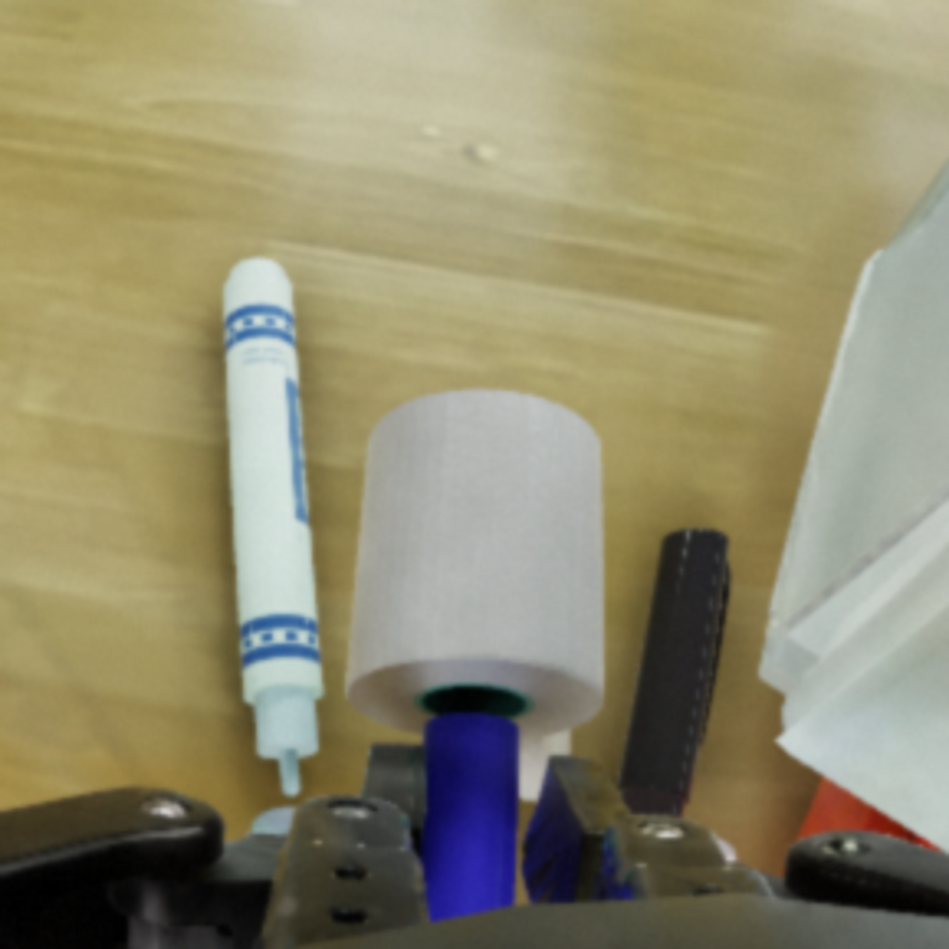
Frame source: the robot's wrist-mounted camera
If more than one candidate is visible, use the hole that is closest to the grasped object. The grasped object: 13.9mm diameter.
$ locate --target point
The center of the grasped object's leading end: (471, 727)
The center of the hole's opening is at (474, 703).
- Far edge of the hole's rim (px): (473, 720)
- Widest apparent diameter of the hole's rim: 106 px
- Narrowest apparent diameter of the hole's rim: 34 px
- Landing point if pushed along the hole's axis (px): (472, 711)
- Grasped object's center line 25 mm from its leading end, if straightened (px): (462, 899)
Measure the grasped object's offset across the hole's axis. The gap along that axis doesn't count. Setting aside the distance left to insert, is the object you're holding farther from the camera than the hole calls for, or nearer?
Farther
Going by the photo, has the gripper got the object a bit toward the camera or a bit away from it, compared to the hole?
A bit away from the camera, 3.4 mm.
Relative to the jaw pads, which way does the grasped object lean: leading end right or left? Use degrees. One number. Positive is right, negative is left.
-1
